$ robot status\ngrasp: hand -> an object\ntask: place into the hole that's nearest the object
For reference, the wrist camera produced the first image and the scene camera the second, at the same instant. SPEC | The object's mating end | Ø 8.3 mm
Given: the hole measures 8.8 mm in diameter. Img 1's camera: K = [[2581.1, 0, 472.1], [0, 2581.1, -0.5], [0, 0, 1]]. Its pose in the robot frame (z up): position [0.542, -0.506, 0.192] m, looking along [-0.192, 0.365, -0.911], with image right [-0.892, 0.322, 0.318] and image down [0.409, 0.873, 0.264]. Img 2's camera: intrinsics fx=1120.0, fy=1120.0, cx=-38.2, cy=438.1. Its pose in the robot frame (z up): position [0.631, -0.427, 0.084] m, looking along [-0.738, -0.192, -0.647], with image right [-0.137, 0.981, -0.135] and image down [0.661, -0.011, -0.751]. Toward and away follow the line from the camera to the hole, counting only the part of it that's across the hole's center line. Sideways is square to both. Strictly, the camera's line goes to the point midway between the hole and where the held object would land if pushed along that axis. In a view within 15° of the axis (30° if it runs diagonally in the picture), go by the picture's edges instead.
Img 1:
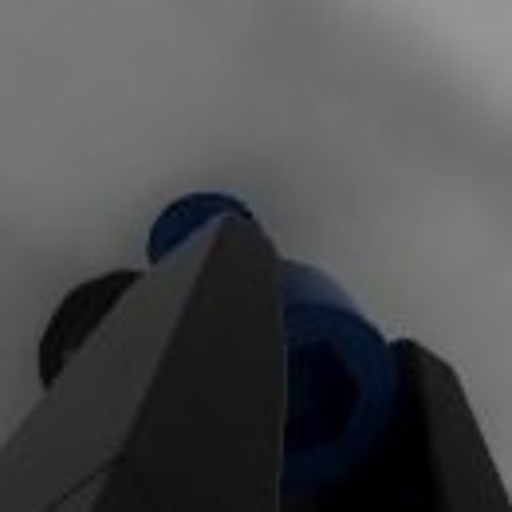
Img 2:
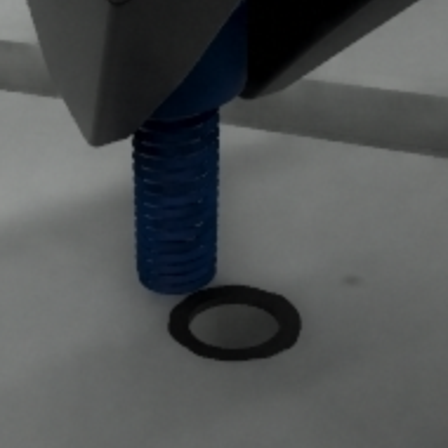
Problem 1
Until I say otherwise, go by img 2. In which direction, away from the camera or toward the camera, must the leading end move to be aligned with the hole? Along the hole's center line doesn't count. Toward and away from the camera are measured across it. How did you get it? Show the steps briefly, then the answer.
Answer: Img 2: leading end at x=176, y=272, hole at x=233, y=321
Img 1: leading end at x=202, y=241, hole at x=123, y=352
Let g be the gap along the axis, d the offset away from img 2's camera, and s the offset to the right in img 2
s ≈ -5.8 mm
In img 2 it looks 5.1 mm out along the axis: 0.81 g + 0.58 d + 0.02 s = 5.1
In img 1 it looks 8.6 mm across the axis (right is positive): 1.0 d - 0.06 s = 8.6
Solving: g = 0.5 mm, d = 8.3 mm
Answer: Toward
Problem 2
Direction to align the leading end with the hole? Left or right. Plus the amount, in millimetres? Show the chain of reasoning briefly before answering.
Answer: Leading end at x=176, y=272, hole at x=233, y=321
Gap along the axis ≈ 0.5 mm
Pushed straight in, it lands at x=176, y=276
Its miss has a component of 58.1 px left
Scale that way ≈ 10.05 px/mm
Offset = 58.1 / 10.05 = 5.8 mm
Answer: Right, 5.8 mm
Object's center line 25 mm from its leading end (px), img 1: x=291, y=376
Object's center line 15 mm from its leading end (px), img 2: x=174, y=140
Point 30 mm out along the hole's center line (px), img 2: x=241, y=19
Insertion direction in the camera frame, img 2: [0.14, 0.75, 0.65]
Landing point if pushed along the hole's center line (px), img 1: x=201, y=239
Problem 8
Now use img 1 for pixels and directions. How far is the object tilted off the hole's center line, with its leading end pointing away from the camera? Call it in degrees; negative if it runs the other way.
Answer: 0
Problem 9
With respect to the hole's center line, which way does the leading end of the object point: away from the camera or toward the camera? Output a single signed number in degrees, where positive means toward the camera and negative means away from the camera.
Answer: 0
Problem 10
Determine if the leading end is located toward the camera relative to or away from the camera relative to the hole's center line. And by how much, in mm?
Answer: Toward, 4.8 mm
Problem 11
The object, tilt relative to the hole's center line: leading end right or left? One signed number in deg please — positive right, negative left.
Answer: 0
